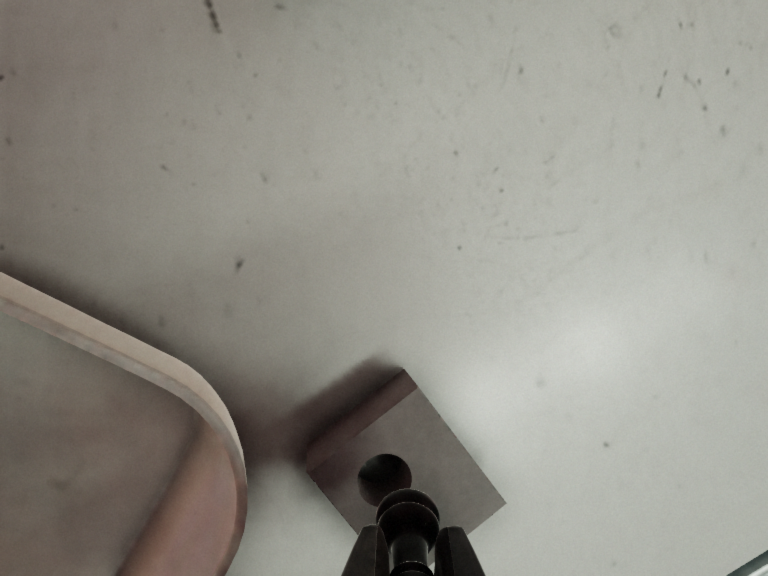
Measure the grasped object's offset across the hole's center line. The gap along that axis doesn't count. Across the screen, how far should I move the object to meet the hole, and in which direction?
2.3 mm to the left

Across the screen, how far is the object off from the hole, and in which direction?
2.3 mm to the right

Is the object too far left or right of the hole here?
right

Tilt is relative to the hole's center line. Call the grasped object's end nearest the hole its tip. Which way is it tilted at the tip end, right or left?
right

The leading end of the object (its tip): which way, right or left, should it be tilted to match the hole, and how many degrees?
Left, 11°

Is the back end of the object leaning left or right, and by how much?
Left, 11°

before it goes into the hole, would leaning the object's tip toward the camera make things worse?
yes

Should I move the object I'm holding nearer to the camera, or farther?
I should move it farther.
